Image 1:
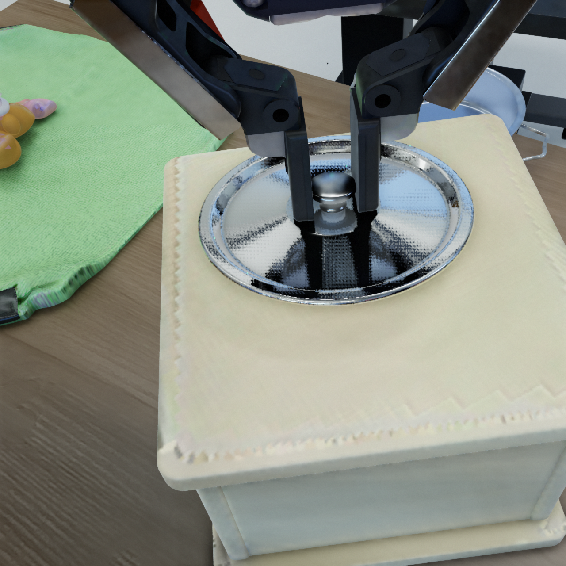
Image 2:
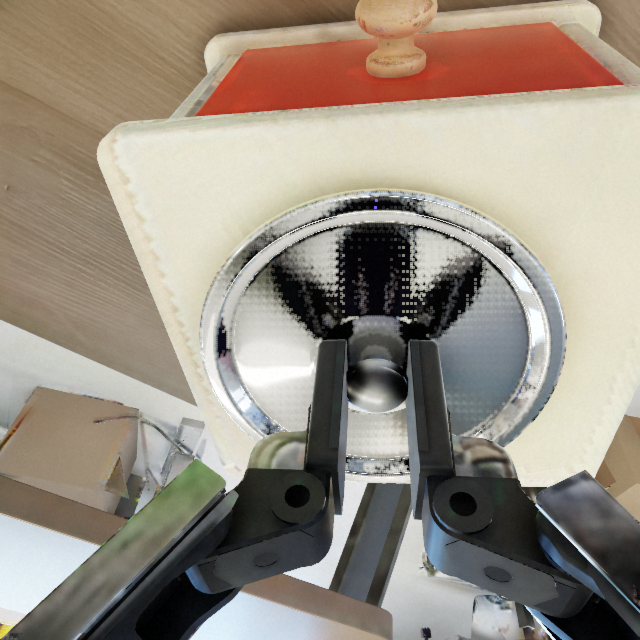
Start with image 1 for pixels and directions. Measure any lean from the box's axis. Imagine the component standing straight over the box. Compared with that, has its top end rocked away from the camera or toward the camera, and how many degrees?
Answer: Away from the camera, 8 degrees.
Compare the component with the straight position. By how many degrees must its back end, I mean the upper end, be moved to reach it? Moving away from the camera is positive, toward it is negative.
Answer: -8°
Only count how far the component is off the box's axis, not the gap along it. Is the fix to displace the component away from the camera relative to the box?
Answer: No
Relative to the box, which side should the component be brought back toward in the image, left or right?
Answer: Right
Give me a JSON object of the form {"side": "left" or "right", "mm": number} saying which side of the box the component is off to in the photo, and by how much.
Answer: {"side": "left", "mm": 9}
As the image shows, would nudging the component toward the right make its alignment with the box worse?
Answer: No
